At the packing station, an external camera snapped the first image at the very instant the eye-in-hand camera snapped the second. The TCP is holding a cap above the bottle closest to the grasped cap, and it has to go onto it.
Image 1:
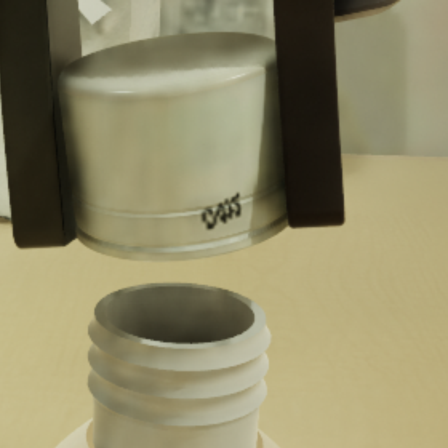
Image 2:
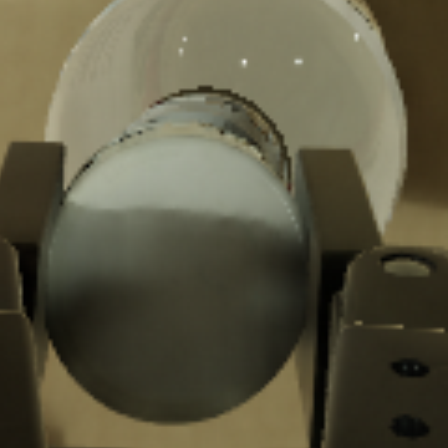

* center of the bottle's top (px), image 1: (179,313)
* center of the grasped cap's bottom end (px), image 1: (184,216)
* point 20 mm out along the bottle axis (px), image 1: (185,181)
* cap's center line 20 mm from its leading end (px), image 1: (170,81)
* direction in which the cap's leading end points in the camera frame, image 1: [0.15, 0.90, 0.41]
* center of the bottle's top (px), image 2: (188,203)
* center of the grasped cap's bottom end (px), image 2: (176,250)
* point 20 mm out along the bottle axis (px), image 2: (170,233)
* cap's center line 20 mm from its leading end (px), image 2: (178,273)
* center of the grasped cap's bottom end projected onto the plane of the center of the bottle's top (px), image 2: (188,228)
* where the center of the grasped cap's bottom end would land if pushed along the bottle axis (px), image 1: (180,304)
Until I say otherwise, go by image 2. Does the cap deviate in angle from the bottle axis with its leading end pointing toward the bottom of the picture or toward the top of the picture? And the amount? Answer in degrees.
down, 5 degrees
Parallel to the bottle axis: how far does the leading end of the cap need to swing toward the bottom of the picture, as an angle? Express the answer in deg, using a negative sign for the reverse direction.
-5
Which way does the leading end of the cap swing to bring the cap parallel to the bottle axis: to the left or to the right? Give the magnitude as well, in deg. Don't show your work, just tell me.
right, 8 degrees
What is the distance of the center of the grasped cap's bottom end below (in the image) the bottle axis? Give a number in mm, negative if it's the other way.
3
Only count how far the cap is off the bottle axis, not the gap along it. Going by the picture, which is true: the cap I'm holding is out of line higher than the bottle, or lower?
lower
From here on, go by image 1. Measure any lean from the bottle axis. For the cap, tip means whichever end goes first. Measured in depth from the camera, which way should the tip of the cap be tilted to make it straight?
Toward the camera
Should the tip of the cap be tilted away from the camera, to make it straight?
No
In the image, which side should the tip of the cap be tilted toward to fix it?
Left
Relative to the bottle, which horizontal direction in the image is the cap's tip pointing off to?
Right
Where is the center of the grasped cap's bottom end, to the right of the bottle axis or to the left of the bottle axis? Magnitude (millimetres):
0 mm
